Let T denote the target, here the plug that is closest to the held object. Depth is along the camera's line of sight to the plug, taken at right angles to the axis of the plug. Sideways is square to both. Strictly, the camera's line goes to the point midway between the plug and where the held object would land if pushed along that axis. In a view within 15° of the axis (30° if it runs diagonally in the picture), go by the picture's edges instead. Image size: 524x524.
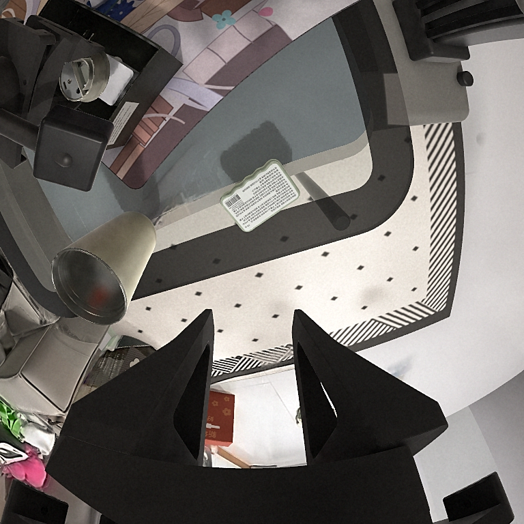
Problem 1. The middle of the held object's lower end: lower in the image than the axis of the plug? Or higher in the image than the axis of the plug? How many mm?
Higher, 0.7 mm
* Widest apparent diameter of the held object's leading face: 56 px
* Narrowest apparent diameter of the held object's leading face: 40 px
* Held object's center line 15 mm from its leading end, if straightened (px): (80, 72)
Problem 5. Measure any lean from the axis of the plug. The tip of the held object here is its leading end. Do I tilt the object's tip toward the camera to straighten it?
No.
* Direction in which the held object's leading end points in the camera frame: [0.14, -0.63, 0.77]
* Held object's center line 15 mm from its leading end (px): (78, 75)
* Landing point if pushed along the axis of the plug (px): (105, 77)
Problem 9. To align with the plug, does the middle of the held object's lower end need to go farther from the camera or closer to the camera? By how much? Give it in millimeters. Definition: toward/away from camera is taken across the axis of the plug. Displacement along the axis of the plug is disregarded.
Closer, 2.1 mm
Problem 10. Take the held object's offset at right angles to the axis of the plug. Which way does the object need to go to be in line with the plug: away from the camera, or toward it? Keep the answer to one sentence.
It needs to go toward the camera.
